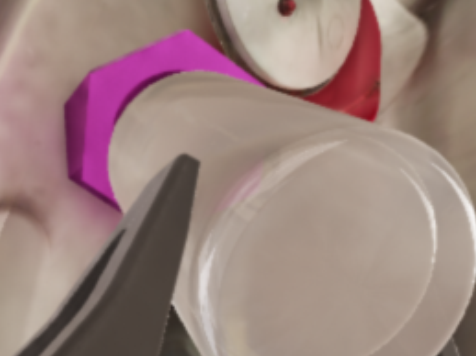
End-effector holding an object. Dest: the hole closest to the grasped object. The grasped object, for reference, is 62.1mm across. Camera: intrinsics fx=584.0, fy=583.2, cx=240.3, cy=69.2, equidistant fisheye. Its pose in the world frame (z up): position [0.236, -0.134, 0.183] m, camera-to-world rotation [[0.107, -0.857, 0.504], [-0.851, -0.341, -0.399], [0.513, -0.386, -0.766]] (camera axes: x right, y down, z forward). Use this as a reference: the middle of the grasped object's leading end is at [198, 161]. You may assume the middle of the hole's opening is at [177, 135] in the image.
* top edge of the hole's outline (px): [177, 70]
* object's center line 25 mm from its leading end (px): [214, 177]
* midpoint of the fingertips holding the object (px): [300, 231]
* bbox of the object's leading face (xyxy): [108, 70, 284, 245]
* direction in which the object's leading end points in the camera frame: [-0.25, -0.05, 0.97]

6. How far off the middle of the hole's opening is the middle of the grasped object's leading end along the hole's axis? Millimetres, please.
Can't tell exactly when looking along the axis: probably 85 to 116 mm. A side view would help.
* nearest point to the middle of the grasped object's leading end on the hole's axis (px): [218, 183]
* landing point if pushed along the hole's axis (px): [163, 119]

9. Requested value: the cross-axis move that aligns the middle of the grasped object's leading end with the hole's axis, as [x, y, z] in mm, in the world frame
[-5.3, -9.6, -1.4]

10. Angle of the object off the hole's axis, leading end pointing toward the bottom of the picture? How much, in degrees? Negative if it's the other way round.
0

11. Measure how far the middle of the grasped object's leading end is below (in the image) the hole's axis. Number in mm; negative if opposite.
-8.5

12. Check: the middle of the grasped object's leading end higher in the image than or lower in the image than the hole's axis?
higher

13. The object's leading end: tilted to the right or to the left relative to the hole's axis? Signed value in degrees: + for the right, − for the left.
0

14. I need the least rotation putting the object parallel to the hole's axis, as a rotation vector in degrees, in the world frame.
[0, 0, 0]

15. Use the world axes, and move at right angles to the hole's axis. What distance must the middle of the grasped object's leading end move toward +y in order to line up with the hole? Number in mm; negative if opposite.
-9.6
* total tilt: 1°
